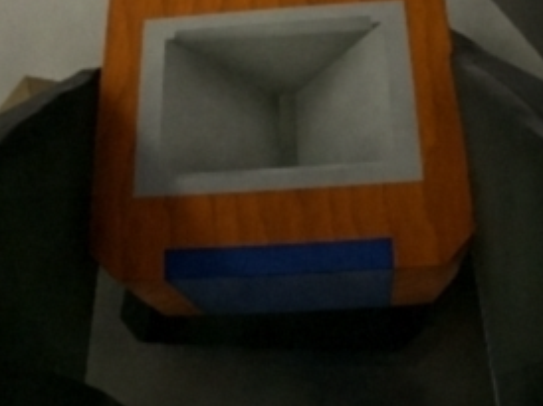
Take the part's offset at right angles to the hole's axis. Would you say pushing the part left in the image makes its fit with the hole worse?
No

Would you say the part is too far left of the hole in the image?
No

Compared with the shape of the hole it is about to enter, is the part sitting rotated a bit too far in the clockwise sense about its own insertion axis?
No

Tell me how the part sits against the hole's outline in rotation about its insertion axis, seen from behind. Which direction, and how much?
Counterclockwise, 5 degrees

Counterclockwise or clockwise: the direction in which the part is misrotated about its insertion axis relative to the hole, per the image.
counterclockwise

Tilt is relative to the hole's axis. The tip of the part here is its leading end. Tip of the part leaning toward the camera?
No

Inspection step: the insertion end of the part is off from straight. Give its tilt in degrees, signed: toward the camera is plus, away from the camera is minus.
-12°

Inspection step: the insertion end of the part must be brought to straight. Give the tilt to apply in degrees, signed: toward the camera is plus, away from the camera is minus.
12°

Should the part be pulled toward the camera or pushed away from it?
pulled
